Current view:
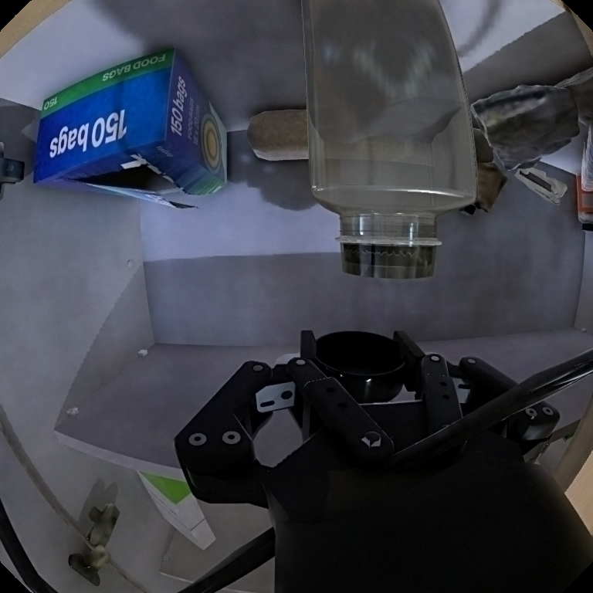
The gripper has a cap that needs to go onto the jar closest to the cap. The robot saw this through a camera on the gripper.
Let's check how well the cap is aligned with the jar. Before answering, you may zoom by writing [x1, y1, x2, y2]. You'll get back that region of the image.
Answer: [230, 210, 480, 460]
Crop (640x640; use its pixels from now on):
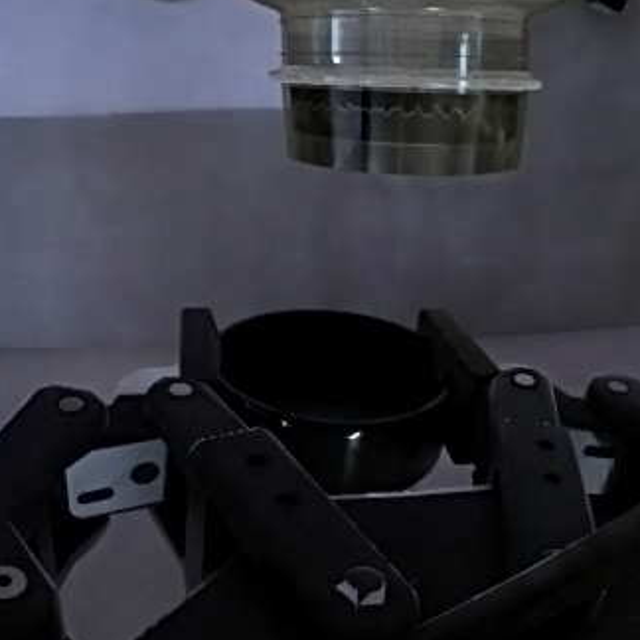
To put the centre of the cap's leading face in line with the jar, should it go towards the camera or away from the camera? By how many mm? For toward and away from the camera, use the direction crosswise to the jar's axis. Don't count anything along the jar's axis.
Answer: Hard to tell from this view: somewhere between 1.0 mm away and 13.0 mm away. A closer look or another angle would help.
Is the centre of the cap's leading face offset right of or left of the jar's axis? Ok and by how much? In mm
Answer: 13.1 mm left
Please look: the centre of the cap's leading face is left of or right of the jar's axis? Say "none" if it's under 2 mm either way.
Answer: left
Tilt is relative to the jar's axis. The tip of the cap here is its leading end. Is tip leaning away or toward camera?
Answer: toward
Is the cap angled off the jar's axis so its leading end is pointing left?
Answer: no
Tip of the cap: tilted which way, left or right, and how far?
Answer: 3° to the right
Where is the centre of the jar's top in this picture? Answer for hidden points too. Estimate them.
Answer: (403, 156)
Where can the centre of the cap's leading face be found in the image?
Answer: (332, 357)
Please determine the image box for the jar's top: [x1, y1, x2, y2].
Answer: [287, 142, 520, 177]
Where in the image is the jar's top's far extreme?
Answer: (399, 142)
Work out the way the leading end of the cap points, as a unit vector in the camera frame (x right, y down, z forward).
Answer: [0.02, -0.96, -0.28]
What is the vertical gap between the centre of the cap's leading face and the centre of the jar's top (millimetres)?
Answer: 42.7
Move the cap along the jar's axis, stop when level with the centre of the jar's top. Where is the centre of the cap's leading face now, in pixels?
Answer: (339, 158)
